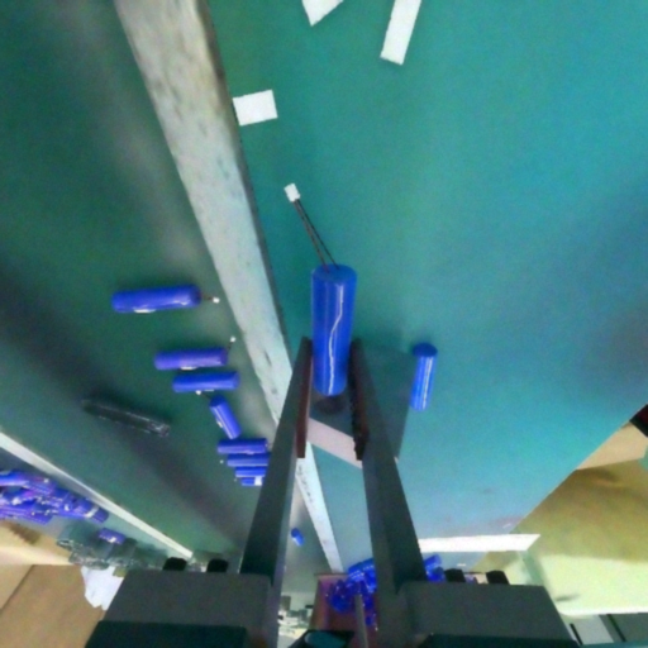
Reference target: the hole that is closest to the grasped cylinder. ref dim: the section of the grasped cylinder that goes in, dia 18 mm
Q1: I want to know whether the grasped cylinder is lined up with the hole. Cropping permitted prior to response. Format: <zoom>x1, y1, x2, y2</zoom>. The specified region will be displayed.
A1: <zoom>220, 280, 380, 440</zoom>
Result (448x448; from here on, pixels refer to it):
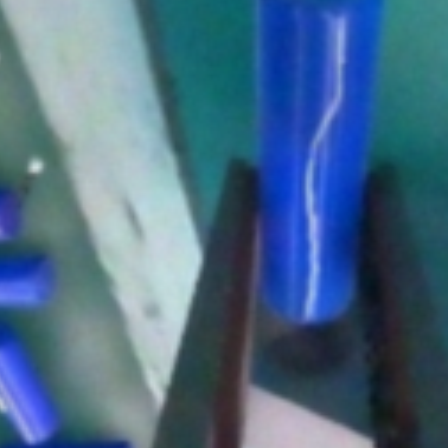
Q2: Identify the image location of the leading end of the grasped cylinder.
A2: [307, 289]
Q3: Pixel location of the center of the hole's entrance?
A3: [306, 333]
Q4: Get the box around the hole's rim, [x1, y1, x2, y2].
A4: [257, 295, 355, 376]
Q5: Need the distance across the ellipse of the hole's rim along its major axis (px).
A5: 99
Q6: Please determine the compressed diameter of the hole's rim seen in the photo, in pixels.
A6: 81
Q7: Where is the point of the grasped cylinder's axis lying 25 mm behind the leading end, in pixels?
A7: [310, 197]
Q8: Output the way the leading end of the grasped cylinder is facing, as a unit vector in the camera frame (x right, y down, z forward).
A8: [-0.01, 0.80, 0.60]
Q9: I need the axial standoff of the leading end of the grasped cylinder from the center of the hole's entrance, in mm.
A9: 10
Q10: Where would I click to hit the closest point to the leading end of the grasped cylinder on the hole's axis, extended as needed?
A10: [310, 301]
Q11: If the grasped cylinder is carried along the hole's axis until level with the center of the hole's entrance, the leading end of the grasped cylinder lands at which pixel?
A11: [302, 321]
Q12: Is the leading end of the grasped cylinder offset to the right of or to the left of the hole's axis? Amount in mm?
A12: 1 mm left
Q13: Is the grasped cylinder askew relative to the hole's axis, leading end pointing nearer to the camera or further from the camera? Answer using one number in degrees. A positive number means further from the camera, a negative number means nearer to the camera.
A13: +1
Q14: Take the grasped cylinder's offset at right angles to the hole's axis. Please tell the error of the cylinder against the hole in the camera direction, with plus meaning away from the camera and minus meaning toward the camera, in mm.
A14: +3 mm
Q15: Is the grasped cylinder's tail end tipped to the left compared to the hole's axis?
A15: yes
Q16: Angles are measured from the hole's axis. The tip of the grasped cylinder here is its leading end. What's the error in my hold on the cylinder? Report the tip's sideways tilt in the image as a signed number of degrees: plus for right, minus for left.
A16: 3°
